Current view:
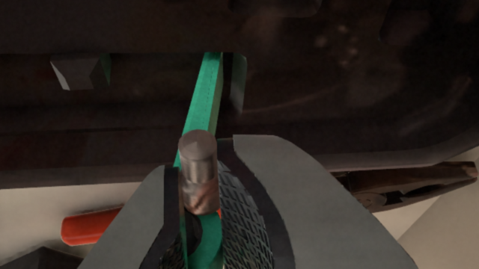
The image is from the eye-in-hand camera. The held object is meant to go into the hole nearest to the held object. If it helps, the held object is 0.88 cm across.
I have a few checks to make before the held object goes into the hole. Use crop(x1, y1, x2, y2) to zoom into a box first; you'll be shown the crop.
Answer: crop(120, 89, 300, 269)
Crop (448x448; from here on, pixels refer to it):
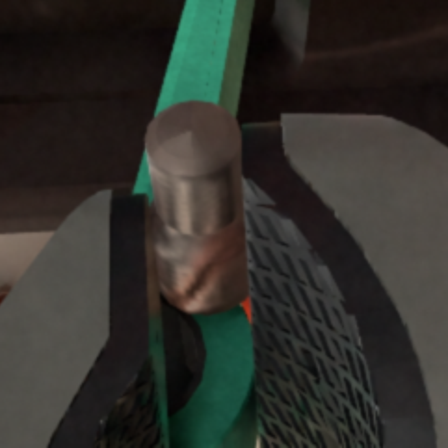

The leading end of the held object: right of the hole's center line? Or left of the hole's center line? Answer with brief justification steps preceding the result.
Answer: Leading end at (208, 275), hole at (130, 357)
Gap along the axis ≈ 0.8 mm
Pushed straight in, it lands at (208, 280)
Its miss has a component of 91.0 px right
Scale that way ≈ 11.84 px/mm
Offset = 91.0 / 11.84 = 7.7 mm
So: right

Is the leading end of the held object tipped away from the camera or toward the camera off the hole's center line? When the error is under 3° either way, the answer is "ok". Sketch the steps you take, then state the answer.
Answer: If it were straight, the held object would be seen about 26° from end-on
It's seen about 32° from end-on
Its back end leans 32 - 26 = 6° away from the camera, so its leading end points toward the camera
So: toward

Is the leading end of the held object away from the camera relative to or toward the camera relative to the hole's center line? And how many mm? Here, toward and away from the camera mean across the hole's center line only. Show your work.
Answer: Leading end at (208, 275), hole at (130, 357)
Gap along the axis ≈ 0.8 mm
Pushed straight in, it lands at (208, 280)
Its miss has a component of 60.5 px away from the camera
Scale that way ≈ 10.77 px/mm
Offset = 60.5 / 10.77 = 5.6 mm
So: away, 5.6 mm
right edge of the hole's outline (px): (196, 344)
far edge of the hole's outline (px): (120, 297)
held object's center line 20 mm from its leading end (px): (192, 132)
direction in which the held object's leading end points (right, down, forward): [0.00, 0.63, 0.78]
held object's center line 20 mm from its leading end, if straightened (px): (194, 154)
